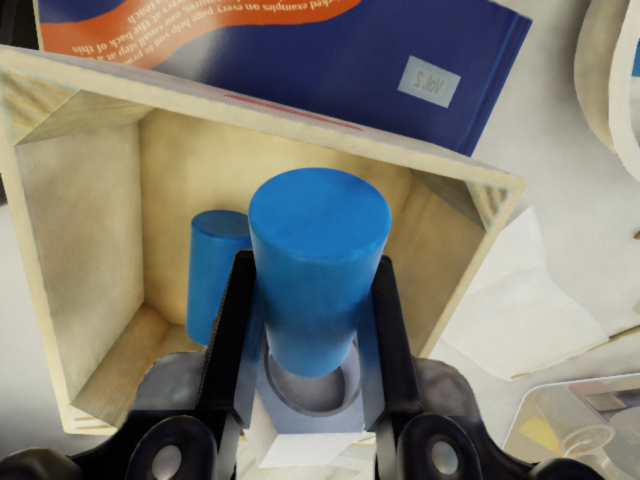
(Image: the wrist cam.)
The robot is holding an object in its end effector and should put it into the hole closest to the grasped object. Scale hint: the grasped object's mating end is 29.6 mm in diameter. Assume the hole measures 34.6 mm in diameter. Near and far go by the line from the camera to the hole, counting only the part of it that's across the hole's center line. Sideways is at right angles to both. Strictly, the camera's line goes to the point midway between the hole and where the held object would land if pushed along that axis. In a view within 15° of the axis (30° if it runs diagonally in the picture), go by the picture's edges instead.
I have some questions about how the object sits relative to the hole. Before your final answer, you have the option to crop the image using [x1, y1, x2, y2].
[220, 180, 520, 480]
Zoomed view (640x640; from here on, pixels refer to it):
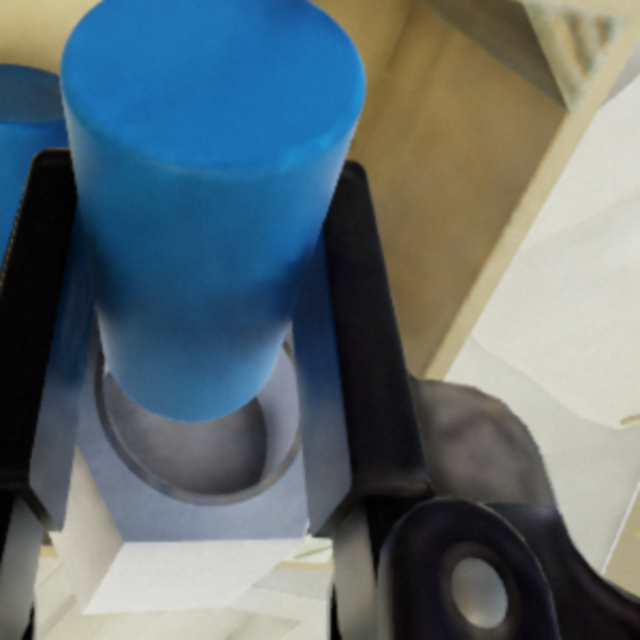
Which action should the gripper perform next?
Swing the object's rear end 9° to the right and 9° further from the camera, pivoting on its leading end. Shift the object 5.8 mm to the right and 2.6 mm nearer to the camera. Then guide it straight in.
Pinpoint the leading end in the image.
(191,331)
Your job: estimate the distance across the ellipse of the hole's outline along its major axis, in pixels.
210 px
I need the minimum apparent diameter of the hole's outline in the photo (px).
187 px
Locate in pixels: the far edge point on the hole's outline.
(240,307)
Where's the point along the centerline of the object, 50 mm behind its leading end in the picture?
(208,124)
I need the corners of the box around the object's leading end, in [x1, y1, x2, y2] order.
[102, 254, 279, 424]
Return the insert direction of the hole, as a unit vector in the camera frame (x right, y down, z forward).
[-0.26, 0.72, 0.64]
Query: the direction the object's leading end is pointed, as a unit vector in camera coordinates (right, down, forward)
[-0.06, 0.69, 0.72]
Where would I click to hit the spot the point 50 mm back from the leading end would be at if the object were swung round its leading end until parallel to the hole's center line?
(295,109)
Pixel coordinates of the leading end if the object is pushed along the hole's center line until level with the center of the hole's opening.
(181,353)
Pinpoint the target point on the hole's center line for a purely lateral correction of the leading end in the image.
(216,361)
